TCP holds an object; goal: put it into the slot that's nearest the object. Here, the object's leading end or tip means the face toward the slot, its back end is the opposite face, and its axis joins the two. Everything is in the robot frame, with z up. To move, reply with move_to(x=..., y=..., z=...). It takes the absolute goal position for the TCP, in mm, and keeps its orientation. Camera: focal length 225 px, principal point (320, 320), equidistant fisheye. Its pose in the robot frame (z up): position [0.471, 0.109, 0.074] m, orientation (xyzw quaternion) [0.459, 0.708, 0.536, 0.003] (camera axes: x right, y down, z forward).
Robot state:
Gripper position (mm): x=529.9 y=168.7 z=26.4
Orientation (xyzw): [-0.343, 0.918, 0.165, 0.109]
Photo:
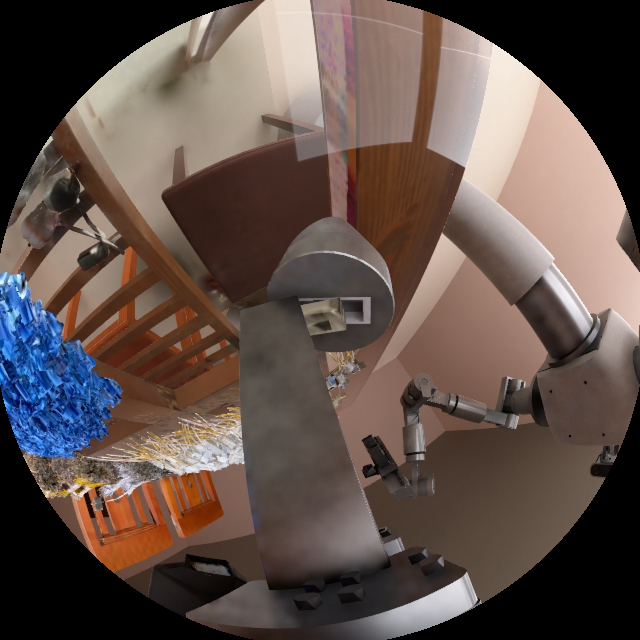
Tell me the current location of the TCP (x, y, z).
x=529.9 y=168.7 z=26.4
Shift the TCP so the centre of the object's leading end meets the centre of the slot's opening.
move_to(x=524.8, y=173.2, z=29.5)
